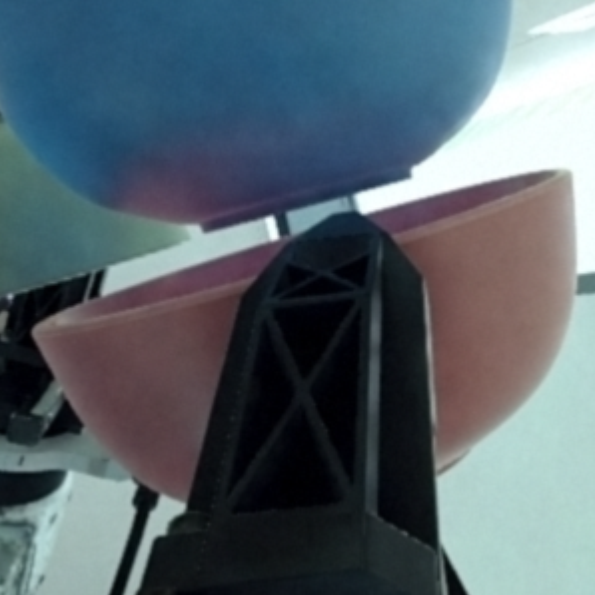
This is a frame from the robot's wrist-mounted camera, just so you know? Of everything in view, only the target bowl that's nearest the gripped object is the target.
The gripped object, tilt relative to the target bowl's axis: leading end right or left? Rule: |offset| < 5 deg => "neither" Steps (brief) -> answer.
Leading end at (315,238)
10 mm back along its center line: (326,276)
If it were straight, that would be at (325,276)
The difference has a component of 0.8 px right
At about 4.0 px/mm, that's 0.8 / 4.0 = 0.2 mm
Its back end leans asin(0.2 / 10) = 1° that way, so its leading end points left
Answer: neither
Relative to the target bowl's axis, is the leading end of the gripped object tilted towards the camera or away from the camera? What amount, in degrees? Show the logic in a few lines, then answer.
If it were straight, the gripped object would be seen about 92° from end-on
It's seen about 93° from end-on
Its back end leans 93 - 92 = 1° away from the camera, so its leading end points towards the camera
Answer: towards, 1 deg
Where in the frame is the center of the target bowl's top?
(310,206)
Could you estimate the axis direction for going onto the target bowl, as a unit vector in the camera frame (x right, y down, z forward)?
[-0.26, -0.96, 0.06]
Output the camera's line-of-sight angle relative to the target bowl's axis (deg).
90 deg
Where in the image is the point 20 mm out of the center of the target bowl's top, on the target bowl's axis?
(330,284)
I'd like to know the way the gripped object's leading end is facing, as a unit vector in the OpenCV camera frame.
[-0.27, -0.96, 0.04]
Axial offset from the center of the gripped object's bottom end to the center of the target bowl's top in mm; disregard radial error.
8.2 mm
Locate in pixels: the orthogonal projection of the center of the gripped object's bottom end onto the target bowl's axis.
(318,237)
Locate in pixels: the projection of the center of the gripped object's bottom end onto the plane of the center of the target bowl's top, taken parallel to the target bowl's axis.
(307,206)
